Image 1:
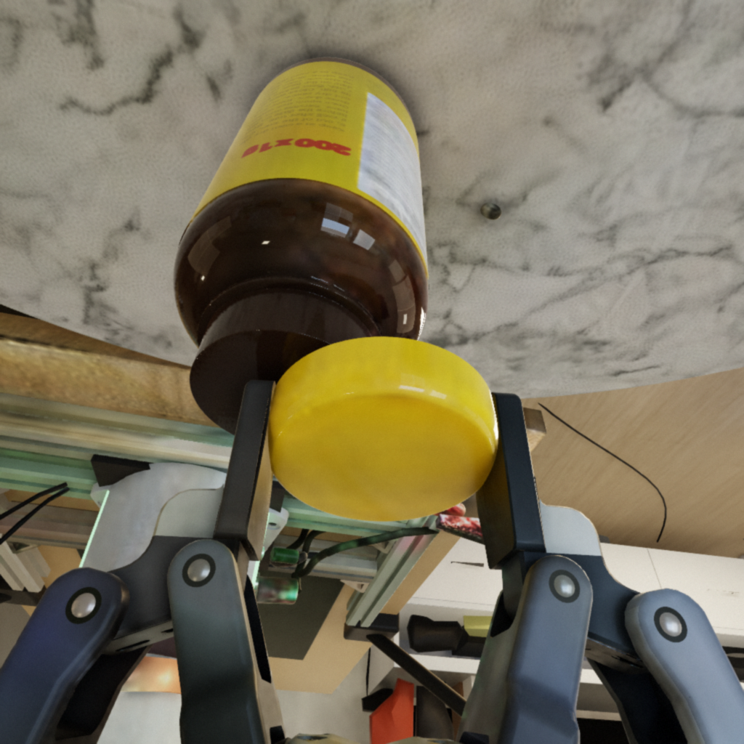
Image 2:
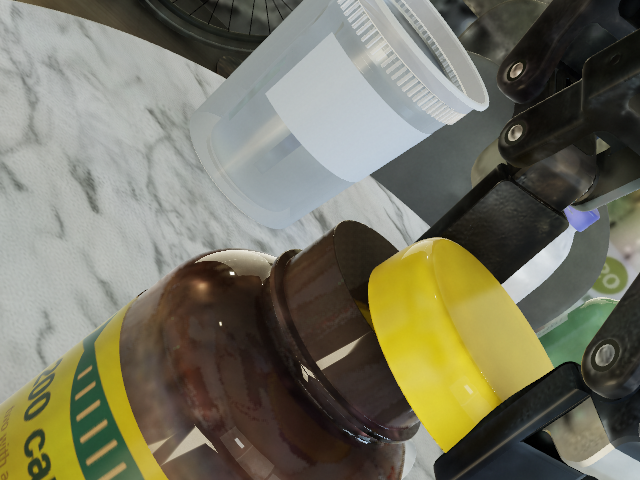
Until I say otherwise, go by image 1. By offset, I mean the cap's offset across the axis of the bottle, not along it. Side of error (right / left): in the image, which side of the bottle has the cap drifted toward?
Right

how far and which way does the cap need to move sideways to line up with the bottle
25.9 mm left

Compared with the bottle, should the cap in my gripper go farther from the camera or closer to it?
It should go farther from the camera.

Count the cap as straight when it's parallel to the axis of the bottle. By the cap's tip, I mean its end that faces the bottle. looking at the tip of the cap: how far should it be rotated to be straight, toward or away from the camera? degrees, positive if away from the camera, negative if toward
-2°

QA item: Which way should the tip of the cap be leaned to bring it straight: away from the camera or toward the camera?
The tip should be leaned 2° toward the camera.

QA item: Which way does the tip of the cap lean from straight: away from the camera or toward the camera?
The tip leans 2° away from the camera.
